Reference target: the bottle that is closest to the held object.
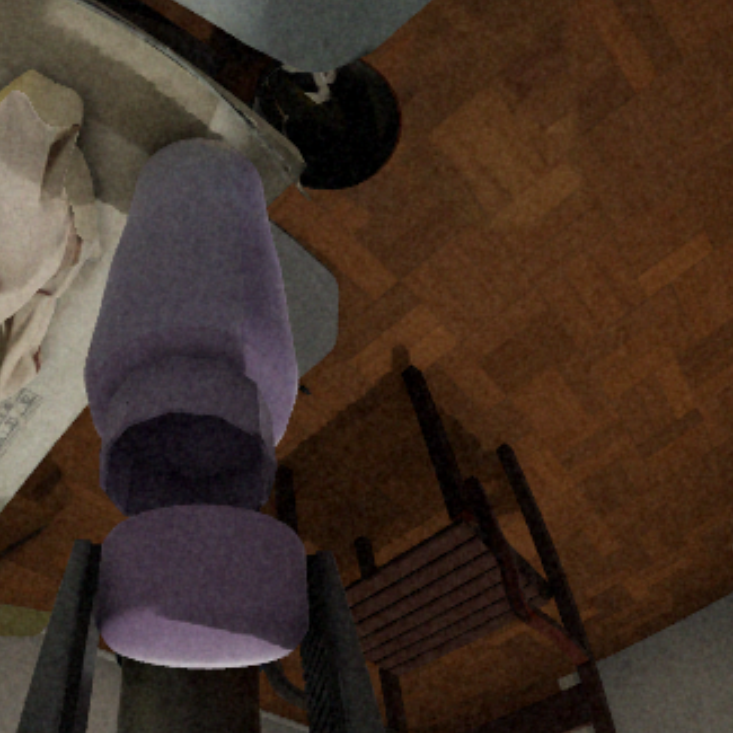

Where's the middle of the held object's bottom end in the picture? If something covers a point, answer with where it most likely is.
(203, 551)
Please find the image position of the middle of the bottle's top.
(186, 477)
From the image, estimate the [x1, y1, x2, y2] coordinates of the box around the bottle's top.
[99, 408, 275, 533]
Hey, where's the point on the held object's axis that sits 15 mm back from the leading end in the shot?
(202, 602)
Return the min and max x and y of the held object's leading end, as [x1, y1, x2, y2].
[102, 502, 304, 588]
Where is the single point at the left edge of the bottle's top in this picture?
(97, 475)
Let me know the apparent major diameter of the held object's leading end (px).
202
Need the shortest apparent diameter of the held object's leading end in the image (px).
85
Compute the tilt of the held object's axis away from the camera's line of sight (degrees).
65
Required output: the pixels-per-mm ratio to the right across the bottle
3.6
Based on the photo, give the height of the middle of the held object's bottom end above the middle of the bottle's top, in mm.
16.0
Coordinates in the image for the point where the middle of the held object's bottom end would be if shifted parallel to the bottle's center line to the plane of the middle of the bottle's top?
(204, 508)
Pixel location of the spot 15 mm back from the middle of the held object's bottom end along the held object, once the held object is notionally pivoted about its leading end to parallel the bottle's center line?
(202, 596)
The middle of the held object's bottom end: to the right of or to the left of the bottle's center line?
right
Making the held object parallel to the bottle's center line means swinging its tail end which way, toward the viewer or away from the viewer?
toward
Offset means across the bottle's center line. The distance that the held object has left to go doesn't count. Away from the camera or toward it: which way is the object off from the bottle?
away
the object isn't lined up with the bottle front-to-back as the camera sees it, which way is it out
back, away from the camera
